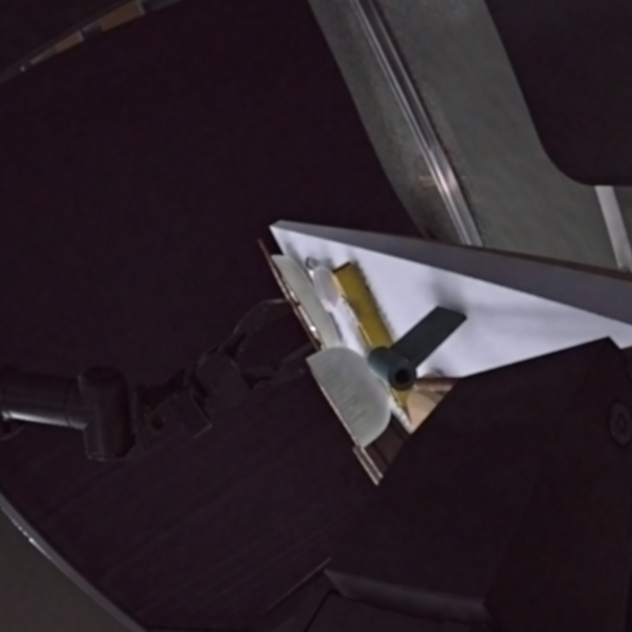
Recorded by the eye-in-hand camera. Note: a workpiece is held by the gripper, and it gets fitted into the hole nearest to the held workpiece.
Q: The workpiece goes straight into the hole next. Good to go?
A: No. Swing the workpiece's tail end 2° left and 15° down in the image, pivoting on its leading end. Move the workpiece 4 mm left and 1 mm up in the image. Then slide it straight in.
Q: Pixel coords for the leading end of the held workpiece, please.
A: (419, 382)
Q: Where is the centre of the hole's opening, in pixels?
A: (402, 376)
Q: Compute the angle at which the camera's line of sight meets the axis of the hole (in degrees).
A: 25°
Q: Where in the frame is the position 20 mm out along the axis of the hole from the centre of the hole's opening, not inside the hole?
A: (419, 388)
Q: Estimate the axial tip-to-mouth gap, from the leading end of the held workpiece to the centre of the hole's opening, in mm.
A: 9 mm
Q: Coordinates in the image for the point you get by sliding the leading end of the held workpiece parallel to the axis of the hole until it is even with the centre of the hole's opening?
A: (411, 377)
